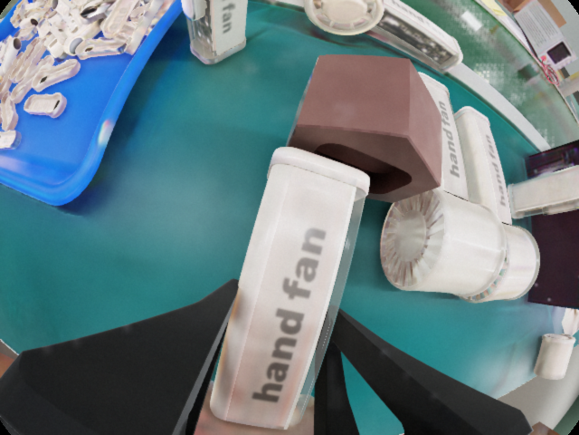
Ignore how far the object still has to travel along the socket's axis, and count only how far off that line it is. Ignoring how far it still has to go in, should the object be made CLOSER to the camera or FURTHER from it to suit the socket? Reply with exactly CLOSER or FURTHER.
CLOSER
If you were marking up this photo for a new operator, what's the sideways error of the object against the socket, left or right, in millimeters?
Left, 15 mm
